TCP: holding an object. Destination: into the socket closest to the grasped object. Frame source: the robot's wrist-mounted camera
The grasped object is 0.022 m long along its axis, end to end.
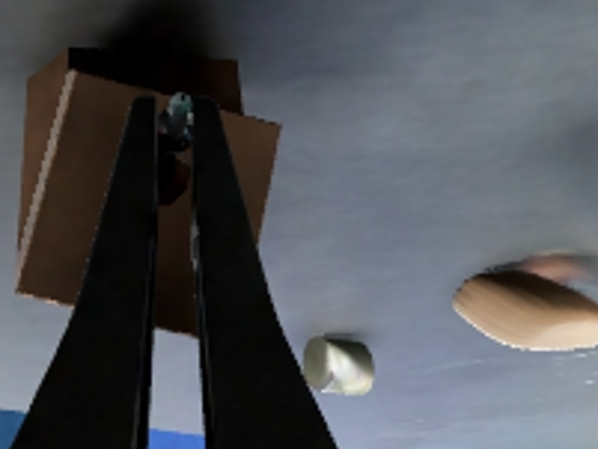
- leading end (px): (174, 132)
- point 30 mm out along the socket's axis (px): (191, 195)
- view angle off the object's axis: 9 degrees

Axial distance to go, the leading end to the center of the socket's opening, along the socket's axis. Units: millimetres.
Can't tell exactly from nearly end-on: about 0 to 14 mm. A side view would settle it.
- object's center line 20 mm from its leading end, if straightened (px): (199, 141)
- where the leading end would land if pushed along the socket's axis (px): (167, 129)

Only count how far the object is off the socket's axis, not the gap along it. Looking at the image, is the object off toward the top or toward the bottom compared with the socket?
It's off toward the top of the image.

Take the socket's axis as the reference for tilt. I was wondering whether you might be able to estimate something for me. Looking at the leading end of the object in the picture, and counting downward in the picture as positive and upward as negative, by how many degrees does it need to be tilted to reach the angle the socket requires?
-13°

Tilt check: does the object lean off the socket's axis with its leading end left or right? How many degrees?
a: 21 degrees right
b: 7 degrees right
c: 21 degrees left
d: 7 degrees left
b
